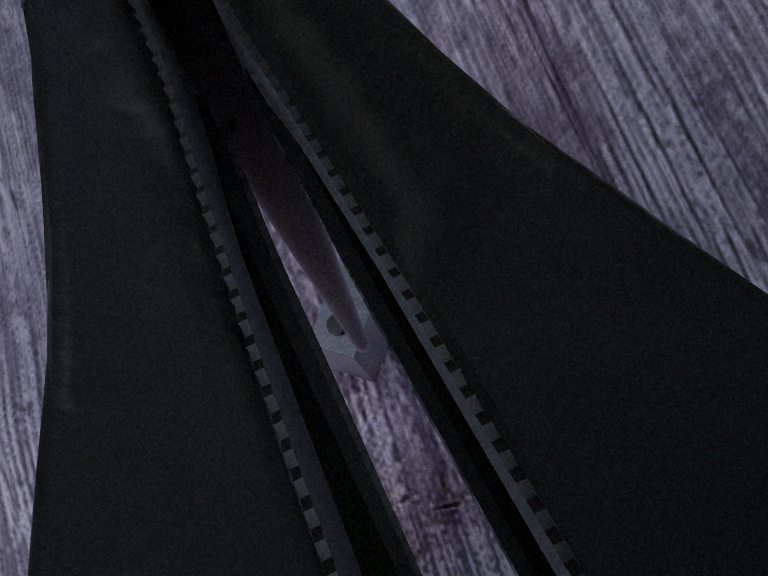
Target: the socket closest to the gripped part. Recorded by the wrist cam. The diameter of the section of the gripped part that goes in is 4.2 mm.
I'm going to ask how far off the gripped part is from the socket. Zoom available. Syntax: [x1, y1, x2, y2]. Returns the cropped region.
[300, 290, 440, 430]
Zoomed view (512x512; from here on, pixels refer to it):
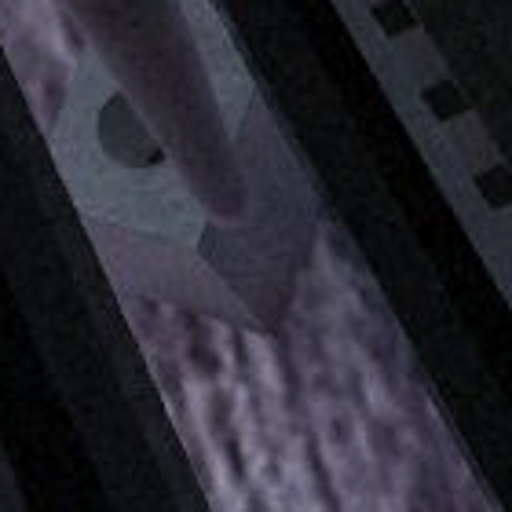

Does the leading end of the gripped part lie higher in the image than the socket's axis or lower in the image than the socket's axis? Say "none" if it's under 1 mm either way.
lower

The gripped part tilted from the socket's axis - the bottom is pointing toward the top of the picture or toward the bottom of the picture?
up
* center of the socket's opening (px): (139, 125)
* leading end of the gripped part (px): (231, 209)
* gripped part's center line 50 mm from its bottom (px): (172, 93)
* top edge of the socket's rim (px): (140, 83)
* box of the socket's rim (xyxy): [96, 83, 182, 167]
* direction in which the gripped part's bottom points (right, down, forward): [0.05, 0.21, 0.98]

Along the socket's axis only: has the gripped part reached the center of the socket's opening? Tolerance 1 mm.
yes
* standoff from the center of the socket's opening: 1 mm
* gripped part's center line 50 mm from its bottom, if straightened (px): (78, 18)
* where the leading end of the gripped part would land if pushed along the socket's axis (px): (233, 210)
